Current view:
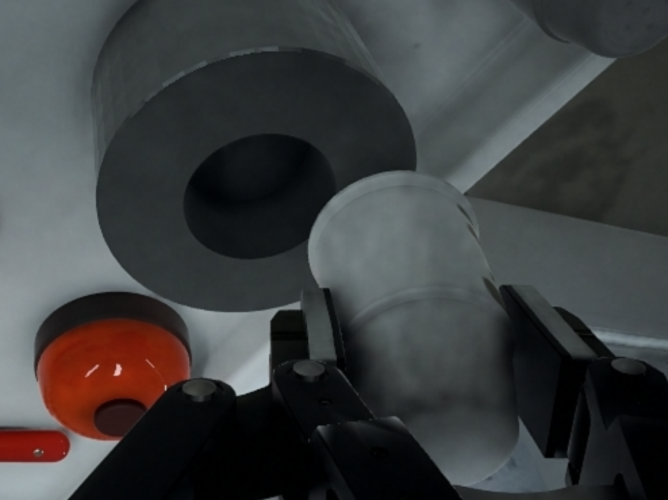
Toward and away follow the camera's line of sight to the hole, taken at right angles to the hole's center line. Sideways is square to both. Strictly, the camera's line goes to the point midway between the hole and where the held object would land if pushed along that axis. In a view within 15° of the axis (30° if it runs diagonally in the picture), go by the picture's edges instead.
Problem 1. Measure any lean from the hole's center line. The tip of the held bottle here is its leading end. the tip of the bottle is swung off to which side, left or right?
right
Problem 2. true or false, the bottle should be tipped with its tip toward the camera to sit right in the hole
true
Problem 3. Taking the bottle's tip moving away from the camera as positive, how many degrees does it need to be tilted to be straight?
-11°
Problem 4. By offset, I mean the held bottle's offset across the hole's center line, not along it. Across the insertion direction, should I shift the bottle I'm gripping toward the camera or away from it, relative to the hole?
I should shift it away from the camera.
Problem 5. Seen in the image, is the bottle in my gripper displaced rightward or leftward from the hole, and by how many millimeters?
Rightward, 30 mm
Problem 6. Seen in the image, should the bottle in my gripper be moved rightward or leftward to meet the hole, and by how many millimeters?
Leftward, 30 mm
